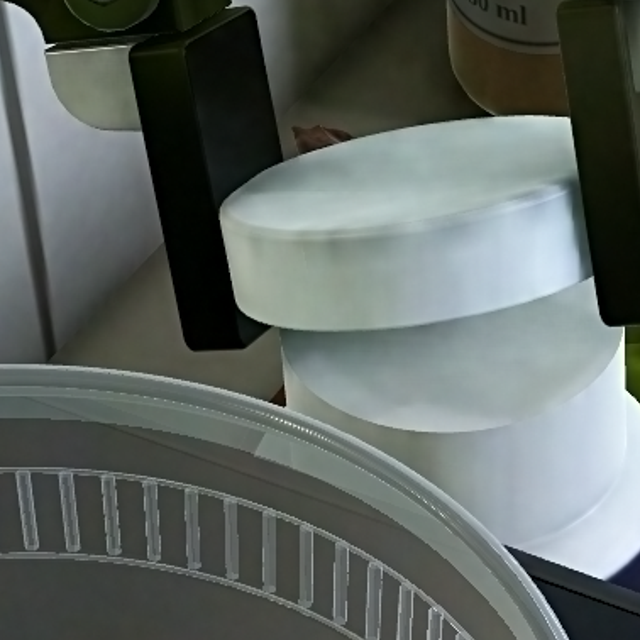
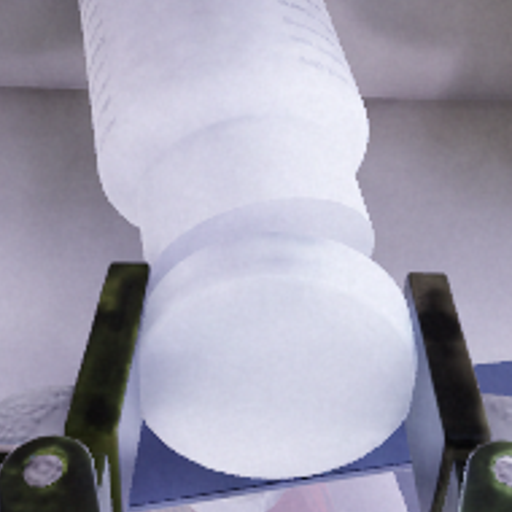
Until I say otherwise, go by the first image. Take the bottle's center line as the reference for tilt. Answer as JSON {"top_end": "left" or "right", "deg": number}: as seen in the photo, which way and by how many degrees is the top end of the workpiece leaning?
{"top_end": "left", "deg": 7}

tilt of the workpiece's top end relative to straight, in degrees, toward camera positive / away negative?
-22°

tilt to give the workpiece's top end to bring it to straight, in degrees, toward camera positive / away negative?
+22°

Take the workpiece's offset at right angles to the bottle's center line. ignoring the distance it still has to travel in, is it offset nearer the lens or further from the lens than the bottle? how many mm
nearer the lens, 4.4 mm

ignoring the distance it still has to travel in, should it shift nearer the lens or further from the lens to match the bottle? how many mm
further from the lens, 4.4 mm

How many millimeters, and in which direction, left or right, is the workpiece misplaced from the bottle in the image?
1.5 mm, left

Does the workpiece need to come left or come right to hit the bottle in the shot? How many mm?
Right, 1.5 mm
